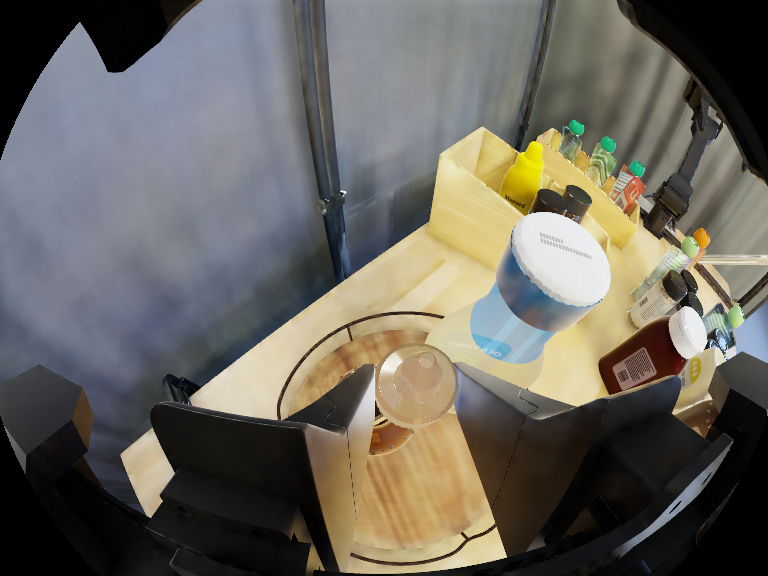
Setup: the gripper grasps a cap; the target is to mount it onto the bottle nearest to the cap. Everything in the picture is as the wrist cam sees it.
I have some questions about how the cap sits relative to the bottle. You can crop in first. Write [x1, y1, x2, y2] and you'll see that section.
[290, 280, 530, 520]
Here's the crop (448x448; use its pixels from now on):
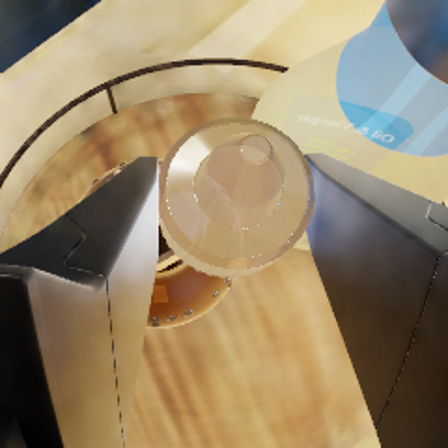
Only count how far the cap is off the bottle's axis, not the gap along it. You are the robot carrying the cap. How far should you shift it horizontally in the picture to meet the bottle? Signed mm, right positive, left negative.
-17 mm
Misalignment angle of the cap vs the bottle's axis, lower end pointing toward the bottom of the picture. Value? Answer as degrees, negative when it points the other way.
0
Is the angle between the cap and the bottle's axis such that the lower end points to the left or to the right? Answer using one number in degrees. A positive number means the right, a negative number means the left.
0
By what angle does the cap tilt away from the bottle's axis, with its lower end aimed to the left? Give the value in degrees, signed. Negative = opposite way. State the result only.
0
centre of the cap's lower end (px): (228, 208)
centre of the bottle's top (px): (148, 209)
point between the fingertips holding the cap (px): (219, 180)
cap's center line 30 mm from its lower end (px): (247, 166)
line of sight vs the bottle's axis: 13°
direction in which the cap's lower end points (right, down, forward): [-0.01, 0.56, 0.83]
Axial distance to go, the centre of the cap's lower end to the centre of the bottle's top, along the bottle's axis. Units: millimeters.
Unclear when looking along the axis: probably 0 to 8 mm. A look from the side would settle it.
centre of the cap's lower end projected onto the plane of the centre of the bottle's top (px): (226, 212)
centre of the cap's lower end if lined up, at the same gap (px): (147, 205)
